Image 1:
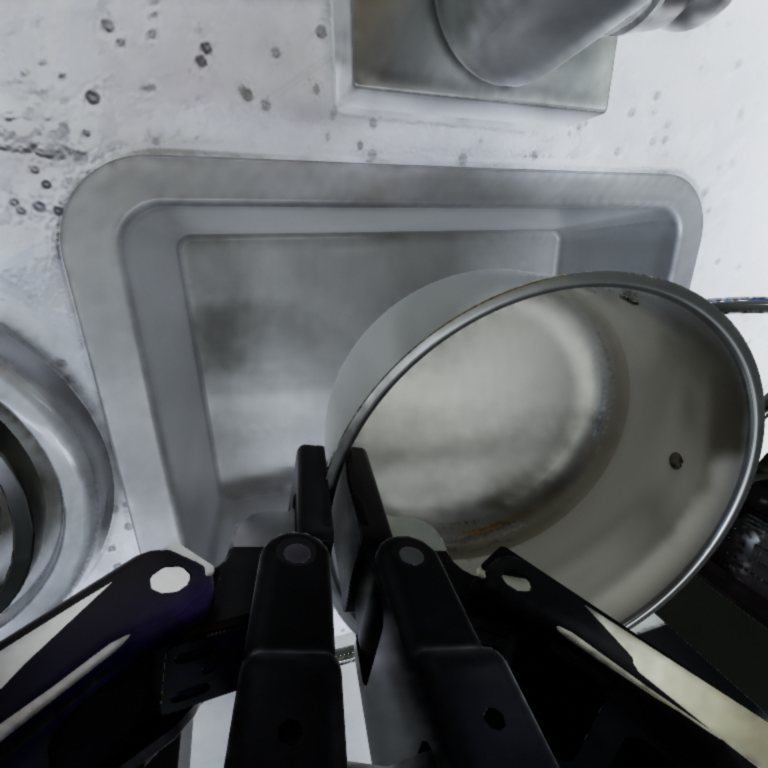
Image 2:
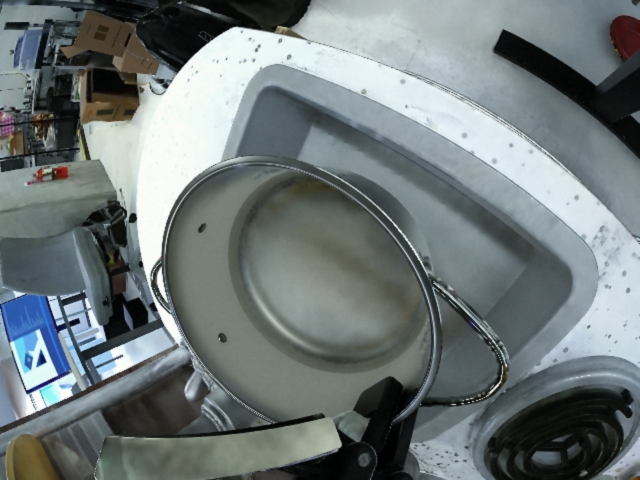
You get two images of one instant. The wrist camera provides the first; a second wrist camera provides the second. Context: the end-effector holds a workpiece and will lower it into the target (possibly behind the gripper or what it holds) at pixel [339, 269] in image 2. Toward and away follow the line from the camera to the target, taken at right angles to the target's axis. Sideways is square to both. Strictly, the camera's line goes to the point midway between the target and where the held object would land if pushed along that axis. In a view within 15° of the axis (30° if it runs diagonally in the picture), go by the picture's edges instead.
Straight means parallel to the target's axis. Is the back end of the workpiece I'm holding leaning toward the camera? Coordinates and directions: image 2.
Yes.
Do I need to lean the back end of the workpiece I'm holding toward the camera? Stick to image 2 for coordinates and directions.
No.
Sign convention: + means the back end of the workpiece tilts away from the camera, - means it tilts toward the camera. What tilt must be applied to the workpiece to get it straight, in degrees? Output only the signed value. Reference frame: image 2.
+5
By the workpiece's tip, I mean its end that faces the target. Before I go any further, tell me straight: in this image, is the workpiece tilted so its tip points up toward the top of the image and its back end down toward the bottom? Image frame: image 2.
Yes
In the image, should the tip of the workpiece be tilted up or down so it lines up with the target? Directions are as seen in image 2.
down
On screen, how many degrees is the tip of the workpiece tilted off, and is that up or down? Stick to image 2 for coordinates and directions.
7°, up
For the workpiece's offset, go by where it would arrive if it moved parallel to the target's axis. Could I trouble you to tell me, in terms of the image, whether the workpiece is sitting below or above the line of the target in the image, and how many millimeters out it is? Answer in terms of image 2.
Above, 2 mm
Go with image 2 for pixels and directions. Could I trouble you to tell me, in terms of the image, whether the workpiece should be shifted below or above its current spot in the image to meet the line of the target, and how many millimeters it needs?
Below, 2 mm
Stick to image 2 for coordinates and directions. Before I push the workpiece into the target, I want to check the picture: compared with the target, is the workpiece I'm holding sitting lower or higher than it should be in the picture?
higher
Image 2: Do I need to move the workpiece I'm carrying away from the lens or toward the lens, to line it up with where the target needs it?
I need to move it toward the lens.
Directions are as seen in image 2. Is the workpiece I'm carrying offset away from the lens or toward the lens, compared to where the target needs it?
It's offset away from the lens.
